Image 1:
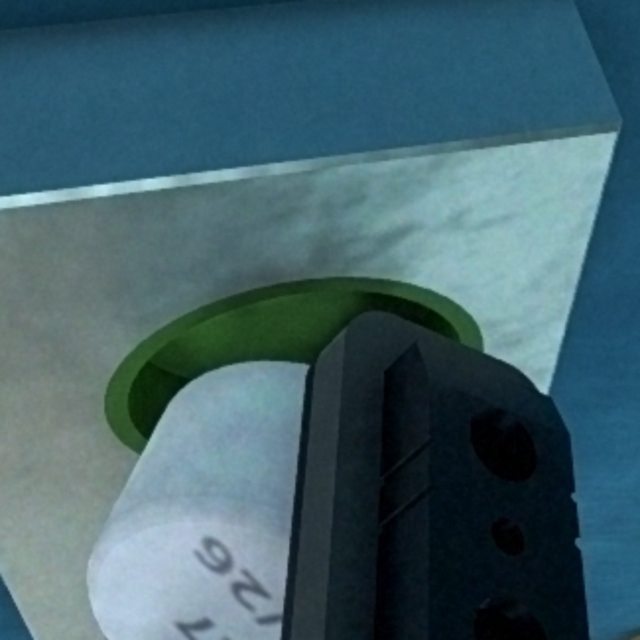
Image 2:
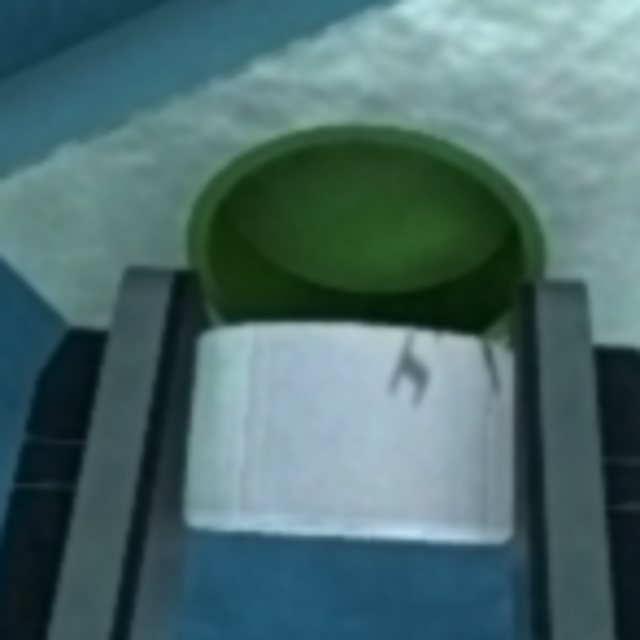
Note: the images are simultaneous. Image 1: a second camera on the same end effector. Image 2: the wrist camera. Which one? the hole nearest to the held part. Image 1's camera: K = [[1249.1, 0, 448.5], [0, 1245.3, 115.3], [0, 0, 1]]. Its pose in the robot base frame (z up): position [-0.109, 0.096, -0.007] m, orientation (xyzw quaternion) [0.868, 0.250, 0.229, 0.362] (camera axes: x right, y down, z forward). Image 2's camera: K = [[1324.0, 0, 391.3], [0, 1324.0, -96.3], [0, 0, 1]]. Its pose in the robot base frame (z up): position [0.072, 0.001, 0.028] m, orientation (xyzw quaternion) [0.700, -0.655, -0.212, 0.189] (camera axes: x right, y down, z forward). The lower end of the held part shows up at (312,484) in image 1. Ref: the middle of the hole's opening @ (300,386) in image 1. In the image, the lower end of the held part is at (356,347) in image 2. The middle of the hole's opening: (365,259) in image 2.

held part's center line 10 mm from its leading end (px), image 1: (277,567)
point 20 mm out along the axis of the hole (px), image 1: (330,573)
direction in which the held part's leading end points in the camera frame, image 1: [0.23, -0.51, 0.83]
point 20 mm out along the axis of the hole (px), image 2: (351,419)
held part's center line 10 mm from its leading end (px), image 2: (350,453)
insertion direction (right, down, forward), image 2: [0.05, -0.54, 0.84]
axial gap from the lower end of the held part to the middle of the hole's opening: 11.1 mm
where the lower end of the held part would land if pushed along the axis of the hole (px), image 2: (364,263)
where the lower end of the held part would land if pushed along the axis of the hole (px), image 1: (296,384)
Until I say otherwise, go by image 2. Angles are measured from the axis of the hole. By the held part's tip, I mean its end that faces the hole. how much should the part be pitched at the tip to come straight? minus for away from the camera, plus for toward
-31°
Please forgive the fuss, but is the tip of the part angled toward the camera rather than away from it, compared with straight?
Yes
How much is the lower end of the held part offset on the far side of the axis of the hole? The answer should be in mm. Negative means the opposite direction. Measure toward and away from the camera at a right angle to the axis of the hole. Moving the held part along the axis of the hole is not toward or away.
0.6
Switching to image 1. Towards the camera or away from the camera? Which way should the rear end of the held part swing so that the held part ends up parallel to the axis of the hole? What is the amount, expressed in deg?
19° away
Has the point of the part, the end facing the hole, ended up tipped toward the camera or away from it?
Away from it
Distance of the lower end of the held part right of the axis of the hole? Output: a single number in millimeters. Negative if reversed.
-0.4
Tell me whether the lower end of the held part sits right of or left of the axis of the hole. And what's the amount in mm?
0.4 mm left
